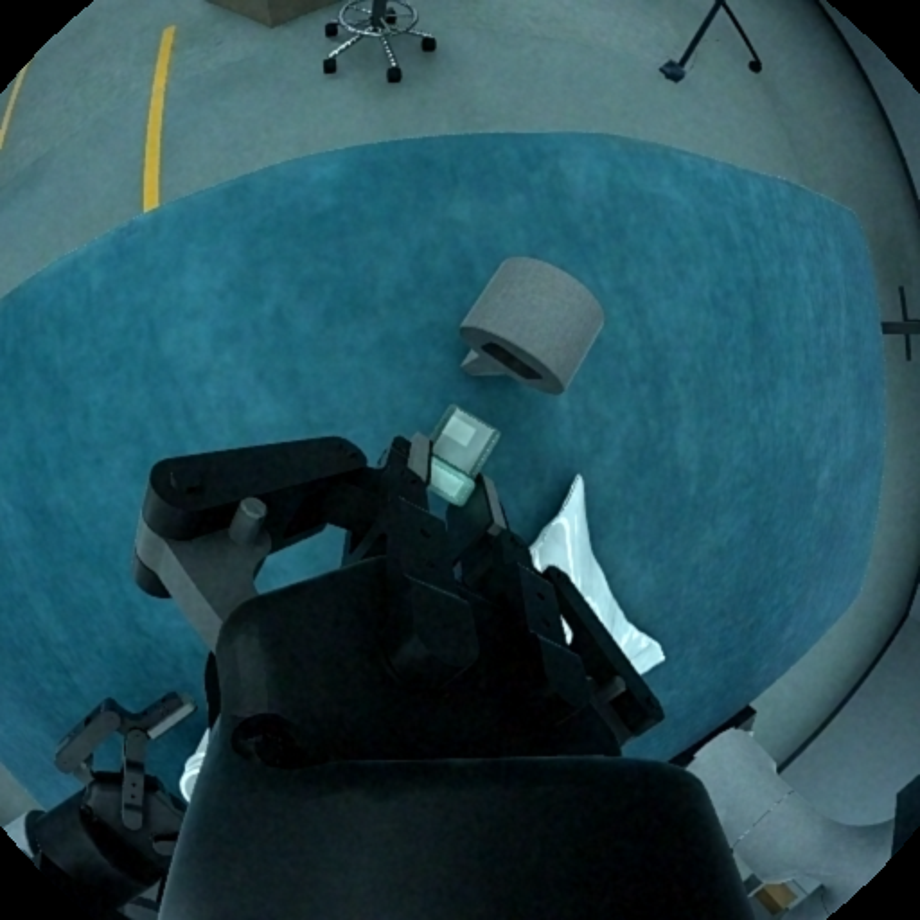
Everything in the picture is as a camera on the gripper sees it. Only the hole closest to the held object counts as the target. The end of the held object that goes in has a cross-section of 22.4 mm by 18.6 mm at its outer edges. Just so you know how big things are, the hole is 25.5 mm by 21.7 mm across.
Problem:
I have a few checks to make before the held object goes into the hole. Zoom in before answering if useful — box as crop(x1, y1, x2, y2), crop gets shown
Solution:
crop(370, 270, 580, 480)
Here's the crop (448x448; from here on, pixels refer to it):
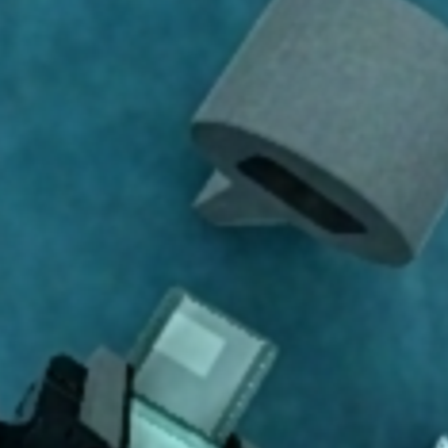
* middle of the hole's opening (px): [299, 197]
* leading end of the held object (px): [224, 321]
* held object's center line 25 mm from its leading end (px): [154, 437]
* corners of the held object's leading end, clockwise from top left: [172, 280], [283, 346], [270, 357], [172, 298]
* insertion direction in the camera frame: [0.52, -0.85, -0.02]
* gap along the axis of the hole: 28 mm
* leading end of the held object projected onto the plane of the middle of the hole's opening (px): [302, 194]
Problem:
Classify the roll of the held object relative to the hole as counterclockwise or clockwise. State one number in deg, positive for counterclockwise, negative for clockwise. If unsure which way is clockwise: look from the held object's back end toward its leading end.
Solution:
15
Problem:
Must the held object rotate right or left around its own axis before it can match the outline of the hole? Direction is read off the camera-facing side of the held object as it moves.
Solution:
right
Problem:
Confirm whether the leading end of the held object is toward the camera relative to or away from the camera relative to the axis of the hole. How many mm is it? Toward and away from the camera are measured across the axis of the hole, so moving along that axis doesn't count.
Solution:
Hard to tell from this view: somewhere between 5 mm toward and 8 mm away. A closer look or another angle would help.
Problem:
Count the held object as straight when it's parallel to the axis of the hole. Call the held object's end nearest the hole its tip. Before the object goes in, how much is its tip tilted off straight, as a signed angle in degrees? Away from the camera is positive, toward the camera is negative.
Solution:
+4°
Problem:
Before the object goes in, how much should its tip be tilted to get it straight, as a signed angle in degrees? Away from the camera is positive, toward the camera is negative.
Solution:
-4°
